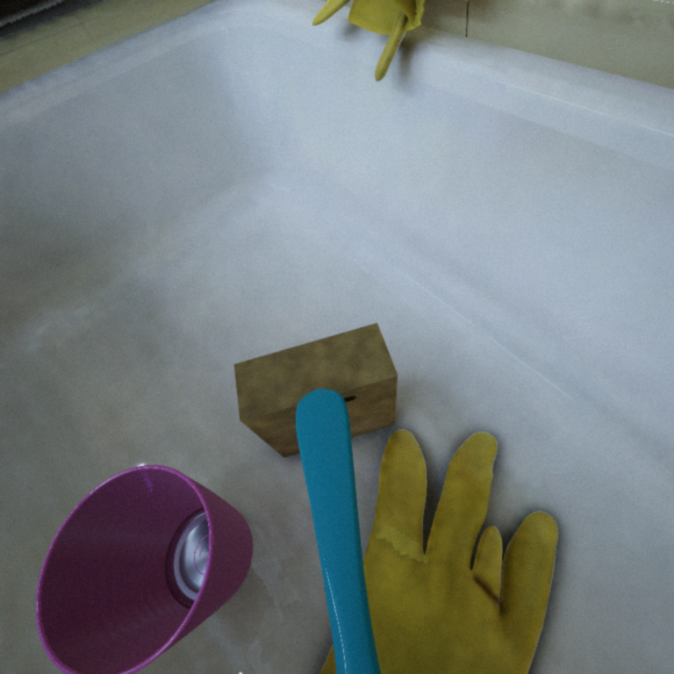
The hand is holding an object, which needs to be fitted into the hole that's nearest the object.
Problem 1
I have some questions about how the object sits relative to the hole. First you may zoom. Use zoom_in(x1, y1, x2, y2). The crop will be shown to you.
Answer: zoom_in(160, 280, 470, 590)
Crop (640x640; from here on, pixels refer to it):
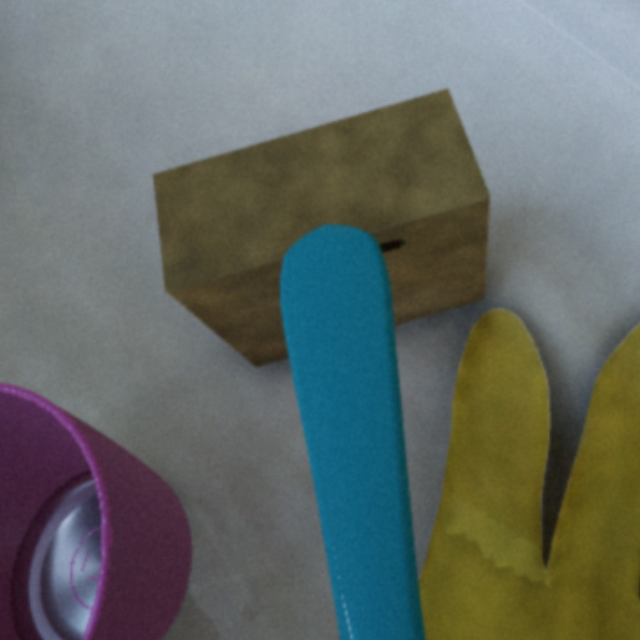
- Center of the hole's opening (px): [359, 254]
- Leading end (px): [326, 230]
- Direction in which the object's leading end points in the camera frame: [-0.15, -0.68, 0.72]
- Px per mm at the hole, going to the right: 3.9
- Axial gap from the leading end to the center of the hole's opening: 2 mm
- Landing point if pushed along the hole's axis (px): [325, 223]
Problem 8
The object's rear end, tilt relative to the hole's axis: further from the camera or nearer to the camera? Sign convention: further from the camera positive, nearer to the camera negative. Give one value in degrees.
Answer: -14
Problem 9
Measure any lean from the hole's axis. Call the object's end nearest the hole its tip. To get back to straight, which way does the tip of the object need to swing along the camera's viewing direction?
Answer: Toward the camera
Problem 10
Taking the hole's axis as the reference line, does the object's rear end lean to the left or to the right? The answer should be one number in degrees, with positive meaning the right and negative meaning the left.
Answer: -4
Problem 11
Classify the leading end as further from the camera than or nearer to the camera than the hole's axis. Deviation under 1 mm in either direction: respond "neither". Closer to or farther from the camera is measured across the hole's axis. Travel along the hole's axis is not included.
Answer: Nearer
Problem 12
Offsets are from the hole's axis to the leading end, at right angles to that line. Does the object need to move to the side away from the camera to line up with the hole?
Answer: Yes
